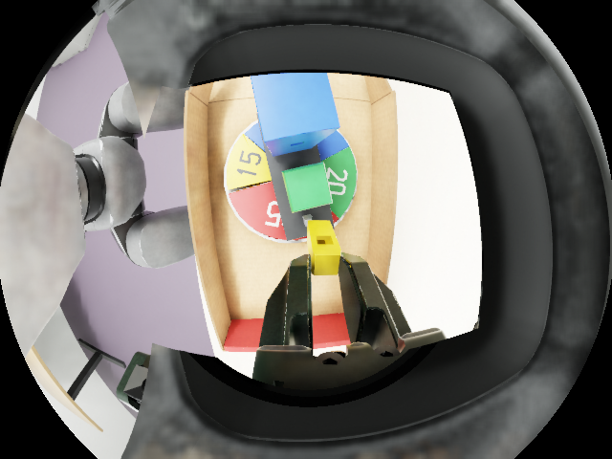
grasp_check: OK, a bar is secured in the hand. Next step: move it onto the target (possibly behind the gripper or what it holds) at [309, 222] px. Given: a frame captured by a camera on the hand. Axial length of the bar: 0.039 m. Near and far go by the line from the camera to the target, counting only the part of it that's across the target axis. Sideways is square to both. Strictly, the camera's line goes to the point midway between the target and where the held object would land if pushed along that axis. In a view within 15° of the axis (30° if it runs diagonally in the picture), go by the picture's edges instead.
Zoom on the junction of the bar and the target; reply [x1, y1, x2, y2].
[250, 170, 350, 270]
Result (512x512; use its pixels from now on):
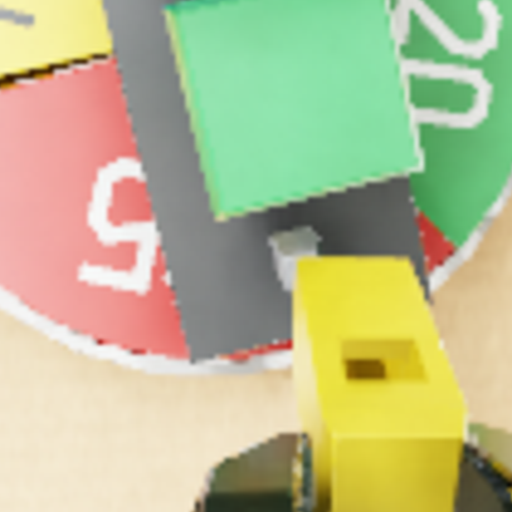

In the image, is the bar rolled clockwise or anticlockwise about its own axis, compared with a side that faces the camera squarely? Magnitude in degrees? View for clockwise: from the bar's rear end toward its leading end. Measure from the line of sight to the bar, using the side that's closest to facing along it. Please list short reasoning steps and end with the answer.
Across its leading end, its midline runs from (293, 309) to (404, 310)
Square to the camera, that would run from (295, 323) to (403, 295)
So it's rolled about 16° clockwise
Answer: Clockwise, 16°

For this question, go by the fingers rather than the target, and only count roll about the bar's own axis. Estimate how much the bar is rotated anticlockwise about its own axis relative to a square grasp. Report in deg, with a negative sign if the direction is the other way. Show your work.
Across its leading end, its midline runs from (293, 309) to (404, 310)
Square in the fingers, that would run from (293, 313) to (404, 305)
So it's rolled about 5° clockwise
Answer: -5

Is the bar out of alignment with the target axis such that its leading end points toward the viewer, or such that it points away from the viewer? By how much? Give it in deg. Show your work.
If it were straight, the bar would be seen about 19° from end-on
It's seen about 27° from end-on
Its rear end leans 27 - 19 = 8° away from the viewer, so its leading end points toward the viewer
Answer: Toward, 8°

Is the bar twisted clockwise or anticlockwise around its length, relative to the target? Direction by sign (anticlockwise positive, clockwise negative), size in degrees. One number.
-14
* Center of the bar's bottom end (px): (349, 309)
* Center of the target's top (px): (304, 269)
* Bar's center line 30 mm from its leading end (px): (381, 440)
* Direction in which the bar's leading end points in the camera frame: [-0.06, -0.43, 0.90]
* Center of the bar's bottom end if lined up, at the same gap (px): (327, 313)
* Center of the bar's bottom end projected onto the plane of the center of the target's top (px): (323, 266)
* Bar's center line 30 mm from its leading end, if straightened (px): (399, 393)
